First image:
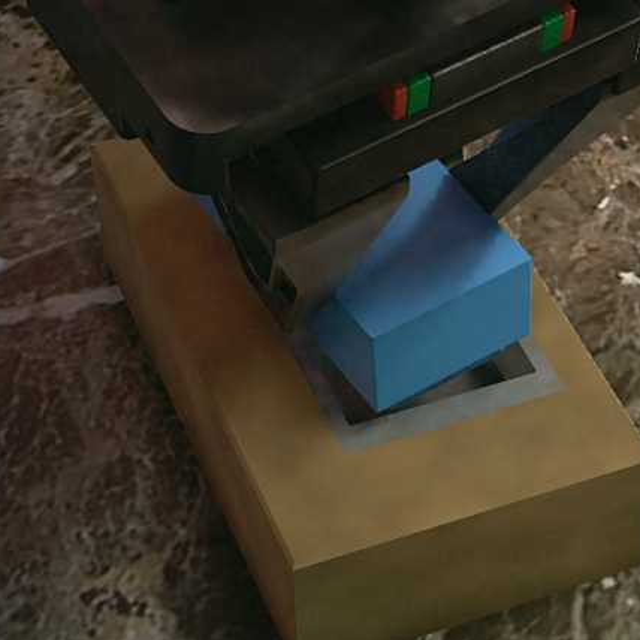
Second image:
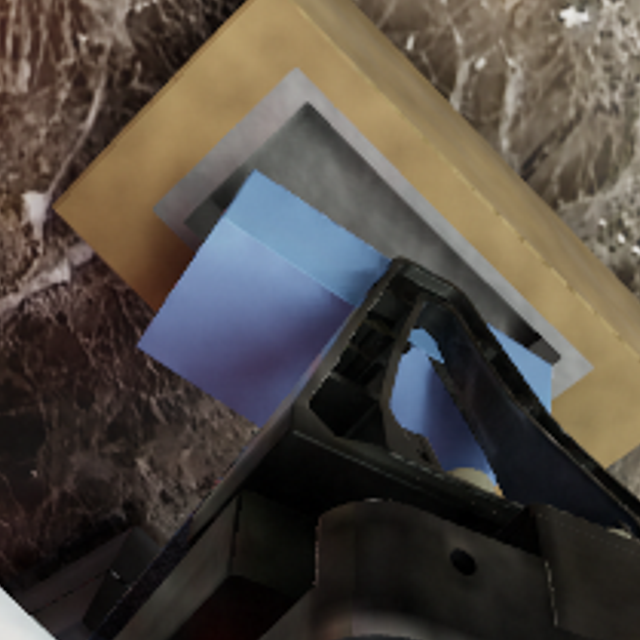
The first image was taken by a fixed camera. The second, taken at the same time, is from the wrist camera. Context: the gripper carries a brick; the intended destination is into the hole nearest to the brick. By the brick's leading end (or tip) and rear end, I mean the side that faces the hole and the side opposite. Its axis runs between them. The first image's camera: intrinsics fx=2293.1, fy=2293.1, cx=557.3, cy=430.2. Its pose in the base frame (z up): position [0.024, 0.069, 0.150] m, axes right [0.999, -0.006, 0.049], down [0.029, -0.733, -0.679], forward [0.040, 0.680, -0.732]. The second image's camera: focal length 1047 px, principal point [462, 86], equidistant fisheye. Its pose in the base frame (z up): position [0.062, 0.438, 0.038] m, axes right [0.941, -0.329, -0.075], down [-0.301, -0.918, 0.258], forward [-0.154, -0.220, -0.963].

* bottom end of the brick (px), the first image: [356, 279]
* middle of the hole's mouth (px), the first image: [373, 273]
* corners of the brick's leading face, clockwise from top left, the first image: [208, 212], [333, 154], [512, 349], [382, 417]
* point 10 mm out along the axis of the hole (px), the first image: [372, 232]
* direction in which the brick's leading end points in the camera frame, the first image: [-0.02, 0.63, 0.78]
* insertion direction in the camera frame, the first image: [-0.05, 0.68, 0.73]
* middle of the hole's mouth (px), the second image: [371, 292]
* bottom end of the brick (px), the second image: [363, 316]
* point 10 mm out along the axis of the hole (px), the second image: [363, 317]
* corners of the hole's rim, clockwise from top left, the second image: [182, 221], [307, 100], [563, 357], [430, 456]
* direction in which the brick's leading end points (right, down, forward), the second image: [0.08, -0.33, 0.94]
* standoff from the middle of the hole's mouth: 1.8 mm
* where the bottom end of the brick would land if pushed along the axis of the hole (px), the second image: [364, 312]
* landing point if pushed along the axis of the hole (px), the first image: [356, 286]
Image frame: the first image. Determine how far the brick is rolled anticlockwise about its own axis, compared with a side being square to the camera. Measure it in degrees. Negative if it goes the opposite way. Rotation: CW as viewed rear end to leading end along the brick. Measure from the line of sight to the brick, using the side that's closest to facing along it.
29
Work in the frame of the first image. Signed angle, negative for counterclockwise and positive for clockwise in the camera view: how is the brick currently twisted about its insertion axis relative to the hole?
-11°
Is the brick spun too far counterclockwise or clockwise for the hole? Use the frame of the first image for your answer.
Counterclockwise
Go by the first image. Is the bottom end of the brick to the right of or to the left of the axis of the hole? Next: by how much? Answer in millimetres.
left, 3.0 mm
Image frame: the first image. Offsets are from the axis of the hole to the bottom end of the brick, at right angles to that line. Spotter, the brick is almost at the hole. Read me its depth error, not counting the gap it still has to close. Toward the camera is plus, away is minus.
+3.3 mm
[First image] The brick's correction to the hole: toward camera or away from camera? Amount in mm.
Away from camera, 3.3 mm.
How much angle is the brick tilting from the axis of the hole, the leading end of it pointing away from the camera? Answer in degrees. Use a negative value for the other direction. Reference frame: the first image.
4
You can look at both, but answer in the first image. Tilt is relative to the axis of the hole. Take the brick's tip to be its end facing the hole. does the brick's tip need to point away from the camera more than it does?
no
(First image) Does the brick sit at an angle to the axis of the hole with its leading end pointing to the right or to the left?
right
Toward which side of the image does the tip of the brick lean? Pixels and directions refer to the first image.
Right
